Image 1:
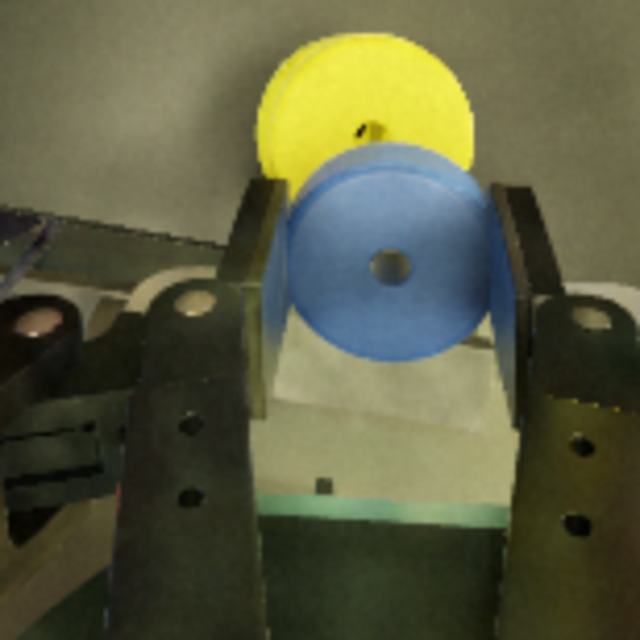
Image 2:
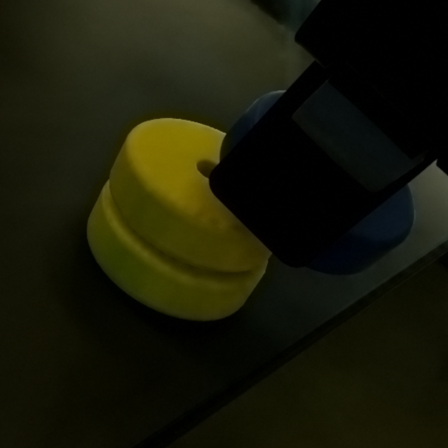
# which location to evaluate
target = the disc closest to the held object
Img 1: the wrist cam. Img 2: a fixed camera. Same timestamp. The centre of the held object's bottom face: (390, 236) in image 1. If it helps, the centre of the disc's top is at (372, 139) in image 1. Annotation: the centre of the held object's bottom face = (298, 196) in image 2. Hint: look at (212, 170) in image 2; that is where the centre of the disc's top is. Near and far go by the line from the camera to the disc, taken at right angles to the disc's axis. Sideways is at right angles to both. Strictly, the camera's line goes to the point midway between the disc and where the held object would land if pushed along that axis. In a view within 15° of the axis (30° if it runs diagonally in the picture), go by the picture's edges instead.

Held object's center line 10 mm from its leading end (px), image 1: (390, 265)
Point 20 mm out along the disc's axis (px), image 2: (259, 88)
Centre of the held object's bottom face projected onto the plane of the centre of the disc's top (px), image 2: (287, 213)
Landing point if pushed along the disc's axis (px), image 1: (387, 229)
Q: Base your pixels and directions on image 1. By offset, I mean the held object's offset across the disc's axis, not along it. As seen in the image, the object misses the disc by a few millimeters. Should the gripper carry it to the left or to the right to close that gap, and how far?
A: To the left, 2.7 mm
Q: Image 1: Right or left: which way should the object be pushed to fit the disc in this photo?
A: It should be pushed to the left.
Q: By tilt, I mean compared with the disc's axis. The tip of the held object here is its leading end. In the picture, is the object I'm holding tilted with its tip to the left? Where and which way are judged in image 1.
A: No
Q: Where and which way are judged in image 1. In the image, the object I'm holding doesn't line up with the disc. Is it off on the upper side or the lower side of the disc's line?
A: lower
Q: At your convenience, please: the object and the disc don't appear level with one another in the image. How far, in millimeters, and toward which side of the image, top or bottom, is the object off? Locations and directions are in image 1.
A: Toward the bottom, 16.1 mm
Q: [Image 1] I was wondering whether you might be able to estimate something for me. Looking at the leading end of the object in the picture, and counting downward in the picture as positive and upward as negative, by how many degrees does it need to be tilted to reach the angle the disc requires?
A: +12°
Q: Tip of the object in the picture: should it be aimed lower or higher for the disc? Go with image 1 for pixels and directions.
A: lower
